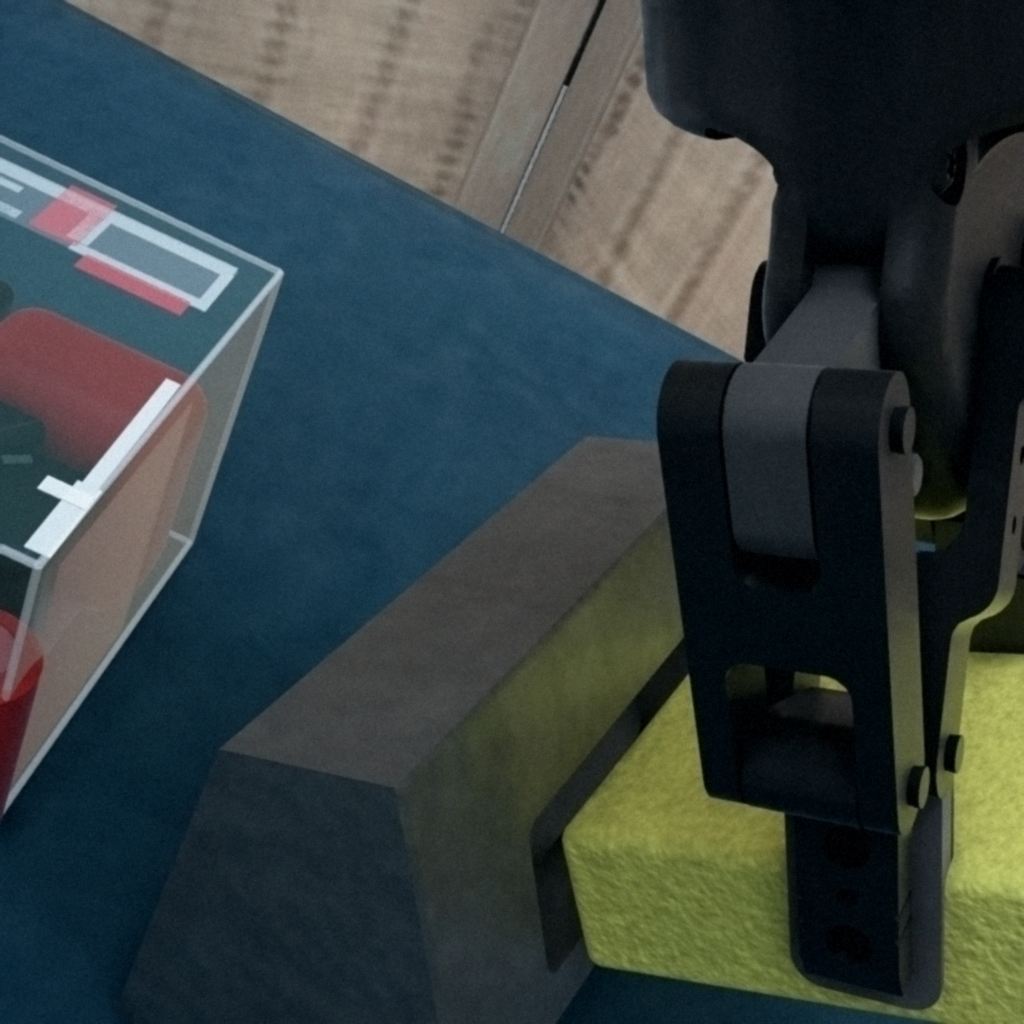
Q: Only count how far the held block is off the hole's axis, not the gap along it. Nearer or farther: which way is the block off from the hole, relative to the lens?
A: Farther

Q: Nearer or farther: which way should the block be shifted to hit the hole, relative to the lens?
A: Nearer

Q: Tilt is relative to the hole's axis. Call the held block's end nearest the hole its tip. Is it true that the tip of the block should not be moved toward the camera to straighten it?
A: No

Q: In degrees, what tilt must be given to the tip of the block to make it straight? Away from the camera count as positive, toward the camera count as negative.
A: -3.4°

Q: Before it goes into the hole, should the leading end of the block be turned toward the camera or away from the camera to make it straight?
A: toward

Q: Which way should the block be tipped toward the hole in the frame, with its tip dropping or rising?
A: rising

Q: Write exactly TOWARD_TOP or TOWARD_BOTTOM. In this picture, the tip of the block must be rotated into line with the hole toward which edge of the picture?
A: TOWARD_TOP

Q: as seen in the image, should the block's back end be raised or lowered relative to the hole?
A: it should be lowered.
